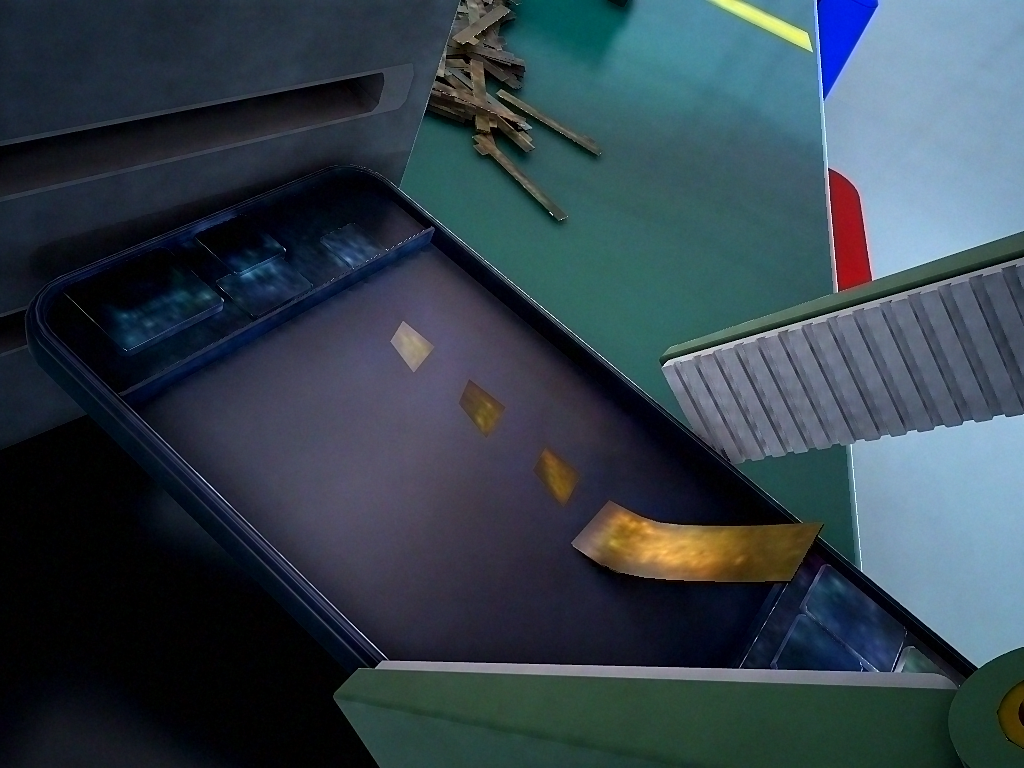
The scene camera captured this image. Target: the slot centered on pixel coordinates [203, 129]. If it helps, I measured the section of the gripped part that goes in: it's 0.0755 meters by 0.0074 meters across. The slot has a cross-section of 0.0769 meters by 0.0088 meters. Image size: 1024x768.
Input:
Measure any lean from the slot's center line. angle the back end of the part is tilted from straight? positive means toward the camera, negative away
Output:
-4°
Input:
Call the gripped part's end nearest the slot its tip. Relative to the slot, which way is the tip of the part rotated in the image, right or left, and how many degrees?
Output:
Left, 6 degrees
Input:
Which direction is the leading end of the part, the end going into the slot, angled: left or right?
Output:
left
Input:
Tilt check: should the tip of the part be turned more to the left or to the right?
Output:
right
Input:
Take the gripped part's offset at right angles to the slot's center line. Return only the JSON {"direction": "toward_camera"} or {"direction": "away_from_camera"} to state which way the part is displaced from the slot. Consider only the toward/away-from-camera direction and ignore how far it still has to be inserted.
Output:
{"direction": "away_from_camera"}
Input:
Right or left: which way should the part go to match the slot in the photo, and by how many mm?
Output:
Right, 10.8 mm
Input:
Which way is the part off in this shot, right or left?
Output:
It's off to the left.
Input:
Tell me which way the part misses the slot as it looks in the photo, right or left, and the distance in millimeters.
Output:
Left, 10.8 millimeters
